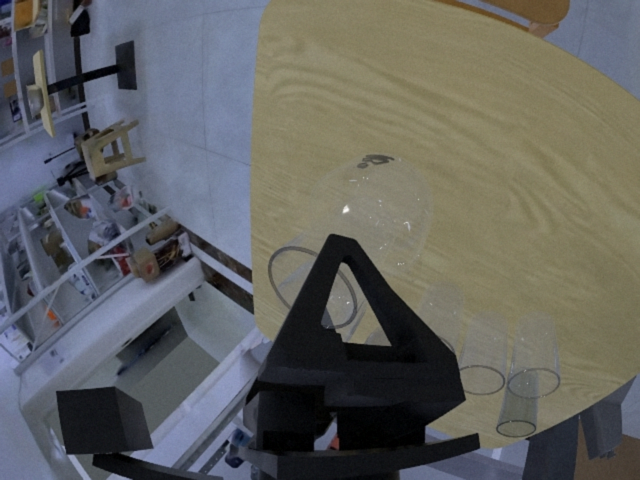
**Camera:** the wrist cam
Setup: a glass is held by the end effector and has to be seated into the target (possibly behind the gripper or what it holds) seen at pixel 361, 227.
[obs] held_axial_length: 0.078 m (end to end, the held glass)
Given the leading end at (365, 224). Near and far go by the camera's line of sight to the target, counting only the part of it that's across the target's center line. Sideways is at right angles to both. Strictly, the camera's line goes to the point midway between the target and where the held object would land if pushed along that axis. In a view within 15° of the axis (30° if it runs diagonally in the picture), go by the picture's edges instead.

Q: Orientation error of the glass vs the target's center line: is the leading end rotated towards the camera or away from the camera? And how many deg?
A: Away, 1°

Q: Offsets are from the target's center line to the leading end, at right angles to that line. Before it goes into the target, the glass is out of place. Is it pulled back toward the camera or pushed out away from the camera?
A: Pulled back

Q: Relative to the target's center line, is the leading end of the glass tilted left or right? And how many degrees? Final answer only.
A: 0°

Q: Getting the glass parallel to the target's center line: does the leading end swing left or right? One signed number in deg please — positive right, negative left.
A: 0

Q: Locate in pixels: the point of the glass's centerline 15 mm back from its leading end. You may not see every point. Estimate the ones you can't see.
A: (357, 234)

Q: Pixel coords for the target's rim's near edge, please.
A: (397, 185)

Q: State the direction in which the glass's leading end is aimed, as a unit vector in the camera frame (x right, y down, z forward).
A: [0.50, -0.50, 0.71]

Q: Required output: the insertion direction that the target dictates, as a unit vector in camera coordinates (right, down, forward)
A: [0.51, -0.50, 0.70]

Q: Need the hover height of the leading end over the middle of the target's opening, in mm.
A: 2.5 mm

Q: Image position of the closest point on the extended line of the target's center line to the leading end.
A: (360, 229)

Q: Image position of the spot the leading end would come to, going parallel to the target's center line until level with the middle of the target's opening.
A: (367, 222)

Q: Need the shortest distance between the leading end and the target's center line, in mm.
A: 6.9 mm
